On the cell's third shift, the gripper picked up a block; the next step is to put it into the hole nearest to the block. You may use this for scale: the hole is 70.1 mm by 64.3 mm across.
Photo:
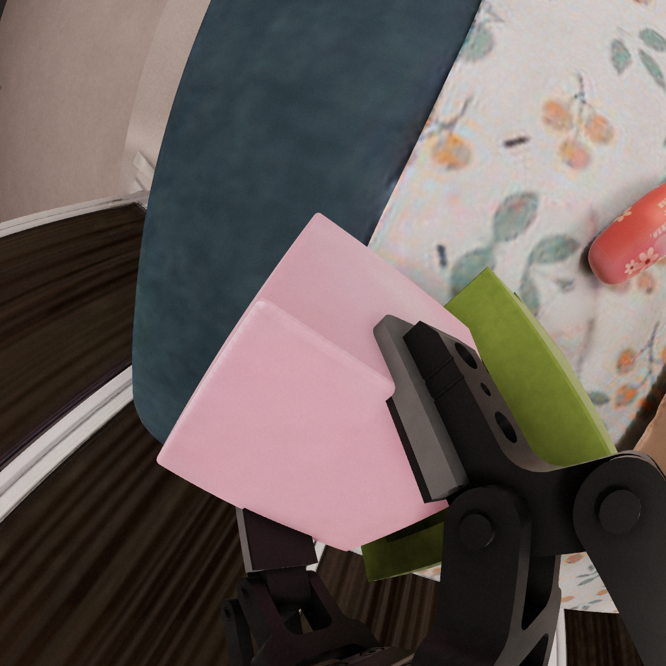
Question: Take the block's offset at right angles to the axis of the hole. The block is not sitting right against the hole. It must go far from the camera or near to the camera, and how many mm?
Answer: Far from the camera, by 8.1 mm.

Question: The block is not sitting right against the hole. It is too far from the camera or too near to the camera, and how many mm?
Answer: Too near to the camera, by 8.1 mm.

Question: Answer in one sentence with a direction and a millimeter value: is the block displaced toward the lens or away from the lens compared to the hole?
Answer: It is displaced 8.1 mm toward the lens.

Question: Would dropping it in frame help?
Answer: No

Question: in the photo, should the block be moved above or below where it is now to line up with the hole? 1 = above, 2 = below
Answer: 1

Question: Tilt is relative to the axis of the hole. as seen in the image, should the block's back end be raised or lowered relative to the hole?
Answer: it should be lowered.

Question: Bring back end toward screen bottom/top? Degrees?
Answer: Toward screen bottom, 14°

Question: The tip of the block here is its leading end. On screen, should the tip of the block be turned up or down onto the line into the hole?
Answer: up

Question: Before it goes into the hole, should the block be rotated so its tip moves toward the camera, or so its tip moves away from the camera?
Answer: It should be rotated so its tip moves away from the camera.

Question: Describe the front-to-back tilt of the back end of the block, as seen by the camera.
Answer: Leaning away from the camera

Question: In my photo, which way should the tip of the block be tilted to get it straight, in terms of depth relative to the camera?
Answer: Away from the camera
